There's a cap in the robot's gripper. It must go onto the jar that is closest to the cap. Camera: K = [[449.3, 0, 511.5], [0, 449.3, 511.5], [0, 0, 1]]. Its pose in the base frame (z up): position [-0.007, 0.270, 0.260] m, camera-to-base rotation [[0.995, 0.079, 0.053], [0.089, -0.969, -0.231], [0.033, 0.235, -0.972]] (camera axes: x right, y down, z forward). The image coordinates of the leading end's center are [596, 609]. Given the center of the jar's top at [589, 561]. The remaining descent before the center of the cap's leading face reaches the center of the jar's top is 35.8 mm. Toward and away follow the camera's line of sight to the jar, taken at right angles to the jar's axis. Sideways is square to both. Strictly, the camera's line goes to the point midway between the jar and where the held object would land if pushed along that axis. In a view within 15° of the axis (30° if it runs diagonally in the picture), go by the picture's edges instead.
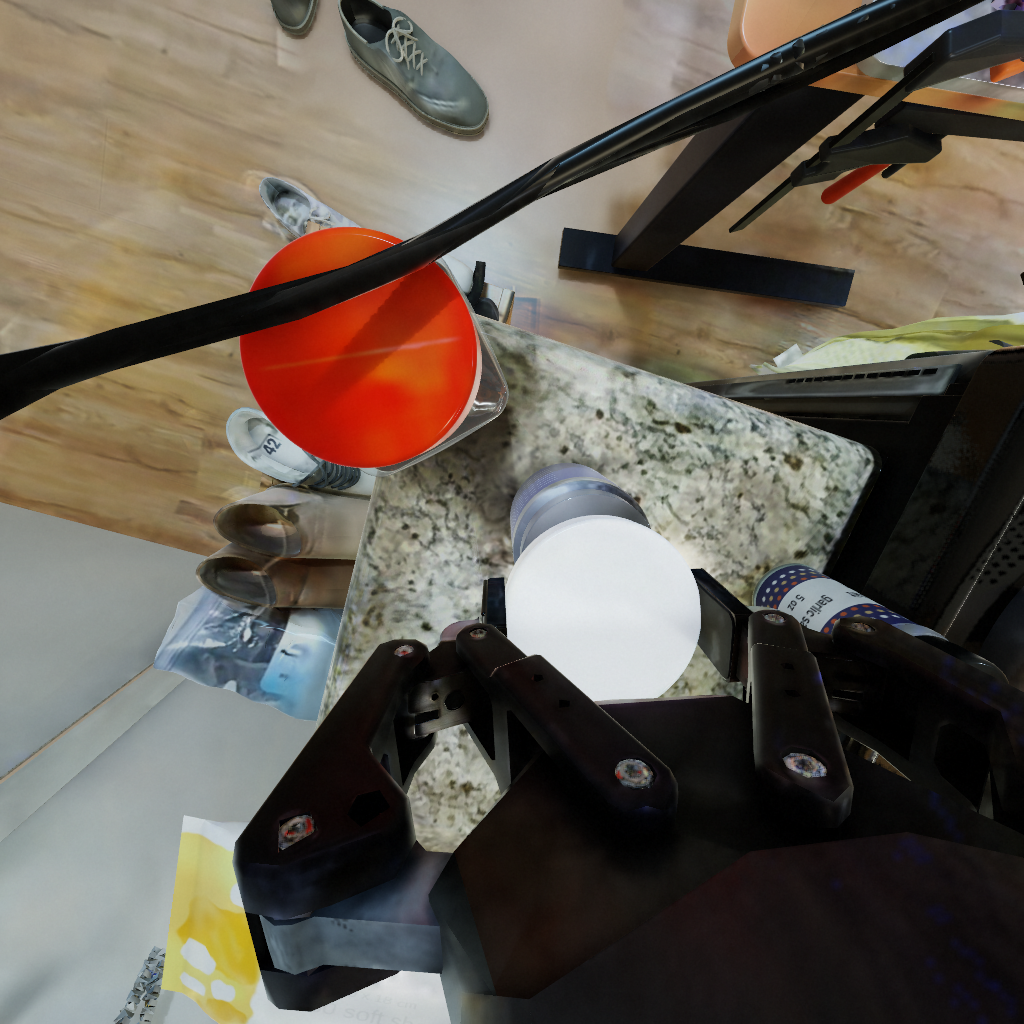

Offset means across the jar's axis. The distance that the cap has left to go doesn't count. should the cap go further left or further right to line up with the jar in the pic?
further right
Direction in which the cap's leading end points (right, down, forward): [-0.01, -0.05, 1.00]

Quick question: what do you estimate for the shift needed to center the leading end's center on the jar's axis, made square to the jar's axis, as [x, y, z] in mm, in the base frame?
[4.0, 5.1, 0.0]
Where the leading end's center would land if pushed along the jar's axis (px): [578, 571]

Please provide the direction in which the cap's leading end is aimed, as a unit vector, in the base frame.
[0.04, -0.18, -0.98]

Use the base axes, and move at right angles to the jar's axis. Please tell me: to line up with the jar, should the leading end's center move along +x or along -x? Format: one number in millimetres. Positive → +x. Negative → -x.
4.0

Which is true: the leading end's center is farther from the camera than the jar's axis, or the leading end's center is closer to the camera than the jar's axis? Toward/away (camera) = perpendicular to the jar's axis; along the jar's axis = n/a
Farther

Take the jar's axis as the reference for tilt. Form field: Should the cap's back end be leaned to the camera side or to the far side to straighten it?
The back end should be leaned 10° to the far side.

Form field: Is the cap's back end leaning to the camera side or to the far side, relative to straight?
The back end leans 10° to the camera side.
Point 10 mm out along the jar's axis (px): [594, 569]
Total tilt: 11°
